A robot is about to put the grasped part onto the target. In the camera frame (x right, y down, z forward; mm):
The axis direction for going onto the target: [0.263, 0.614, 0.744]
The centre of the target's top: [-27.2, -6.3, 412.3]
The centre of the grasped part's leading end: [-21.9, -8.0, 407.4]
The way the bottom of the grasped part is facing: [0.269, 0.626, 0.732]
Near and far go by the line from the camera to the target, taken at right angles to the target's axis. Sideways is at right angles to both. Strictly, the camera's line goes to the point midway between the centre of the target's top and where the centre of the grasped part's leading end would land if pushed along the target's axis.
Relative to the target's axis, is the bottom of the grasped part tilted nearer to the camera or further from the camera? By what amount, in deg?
1 deg nearer
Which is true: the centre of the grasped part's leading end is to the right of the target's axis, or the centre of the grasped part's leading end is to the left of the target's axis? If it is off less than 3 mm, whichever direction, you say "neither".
right
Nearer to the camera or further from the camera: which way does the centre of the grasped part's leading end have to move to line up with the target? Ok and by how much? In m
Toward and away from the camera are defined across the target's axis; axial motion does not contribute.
0.0040 m further
